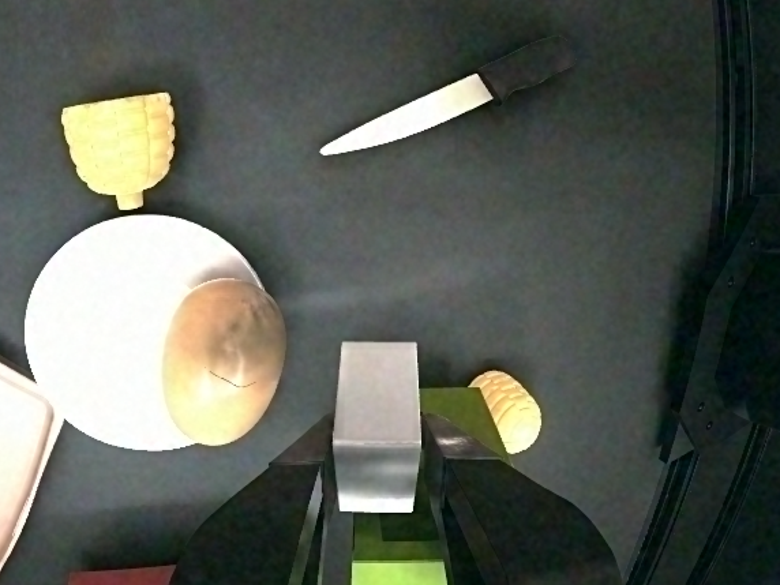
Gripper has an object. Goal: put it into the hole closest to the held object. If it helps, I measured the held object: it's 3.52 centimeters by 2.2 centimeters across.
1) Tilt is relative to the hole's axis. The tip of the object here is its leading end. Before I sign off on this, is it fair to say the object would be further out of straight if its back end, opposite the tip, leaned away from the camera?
No
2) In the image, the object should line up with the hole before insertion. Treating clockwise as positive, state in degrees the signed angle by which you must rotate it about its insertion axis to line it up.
-2°
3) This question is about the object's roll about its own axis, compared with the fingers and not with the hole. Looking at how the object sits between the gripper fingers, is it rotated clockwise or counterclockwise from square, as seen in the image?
Clockwise
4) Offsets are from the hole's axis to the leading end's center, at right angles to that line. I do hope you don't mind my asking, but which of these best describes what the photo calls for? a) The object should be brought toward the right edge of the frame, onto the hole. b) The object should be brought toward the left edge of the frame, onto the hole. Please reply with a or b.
a
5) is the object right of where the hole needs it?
no
